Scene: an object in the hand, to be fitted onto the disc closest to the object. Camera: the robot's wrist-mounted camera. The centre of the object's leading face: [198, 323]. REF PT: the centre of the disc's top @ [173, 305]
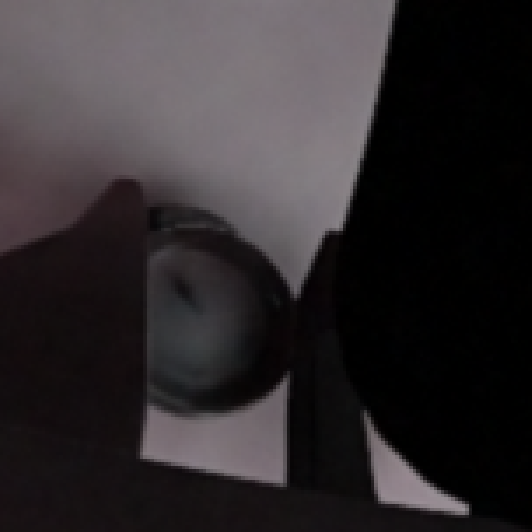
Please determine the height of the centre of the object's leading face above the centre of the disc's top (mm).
15.6

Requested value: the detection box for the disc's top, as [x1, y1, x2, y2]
[76, 206, 267, 401]

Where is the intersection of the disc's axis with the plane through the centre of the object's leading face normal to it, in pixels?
[200, 323]

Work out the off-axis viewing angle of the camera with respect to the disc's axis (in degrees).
16.1

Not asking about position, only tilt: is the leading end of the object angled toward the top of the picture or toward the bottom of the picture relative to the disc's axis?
down

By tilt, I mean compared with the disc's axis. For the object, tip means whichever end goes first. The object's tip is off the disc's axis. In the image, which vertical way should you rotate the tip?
Up

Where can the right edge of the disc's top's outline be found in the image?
[268, 301]

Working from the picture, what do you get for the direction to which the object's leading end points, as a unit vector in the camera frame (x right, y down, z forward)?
[-0.26, 0.48, 0.84]

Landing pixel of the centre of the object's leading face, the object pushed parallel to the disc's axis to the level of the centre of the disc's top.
[172, 305]
